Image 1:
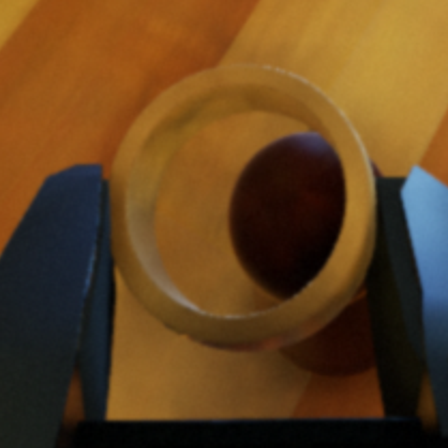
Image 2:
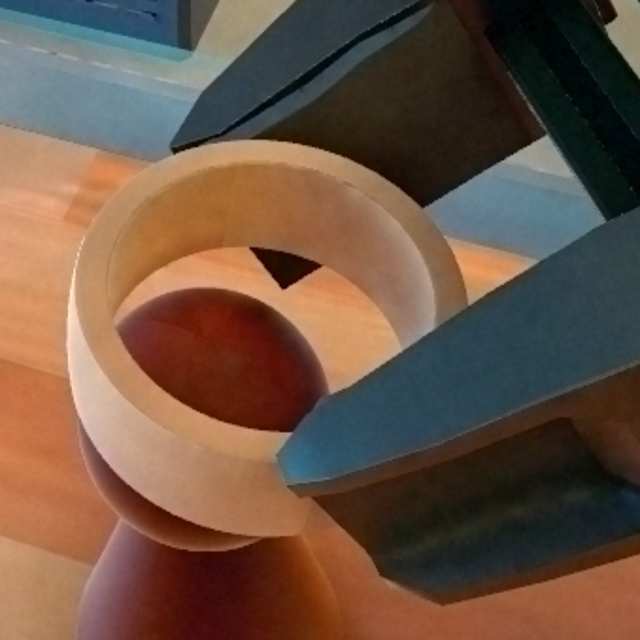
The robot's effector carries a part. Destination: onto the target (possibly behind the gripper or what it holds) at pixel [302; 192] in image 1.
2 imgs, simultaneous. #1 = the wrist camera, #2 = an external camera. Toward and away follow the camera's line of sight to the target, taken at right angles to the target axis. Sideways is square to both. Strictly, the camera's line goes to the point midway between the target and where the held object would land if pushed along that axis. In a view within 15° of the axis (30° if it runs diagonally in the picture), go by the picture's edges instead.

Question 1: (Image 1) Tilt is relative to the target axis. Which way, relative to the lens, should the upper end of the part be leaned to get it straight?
Away from the lens
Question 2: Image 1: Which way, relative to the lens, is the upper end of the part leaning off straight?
Toward the lens
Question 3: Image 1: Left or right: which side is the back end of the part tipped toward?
Left
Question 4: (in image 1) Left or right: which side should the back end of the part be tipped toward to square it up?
Right
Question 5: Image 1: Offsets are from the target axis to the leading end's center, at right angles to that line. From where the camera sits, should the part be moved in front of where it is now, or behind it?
behind
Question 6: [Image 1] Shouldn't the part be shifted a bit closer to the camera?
No
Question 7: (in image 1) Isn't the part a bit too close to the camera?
Yes
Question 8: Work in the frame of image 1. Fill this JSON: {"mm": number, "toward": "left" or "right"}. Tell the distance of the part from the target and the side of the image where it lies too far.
{"mm": 8.9, "toward": "left"}
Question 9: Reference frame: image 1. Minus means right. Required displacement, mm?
-8.9 mm
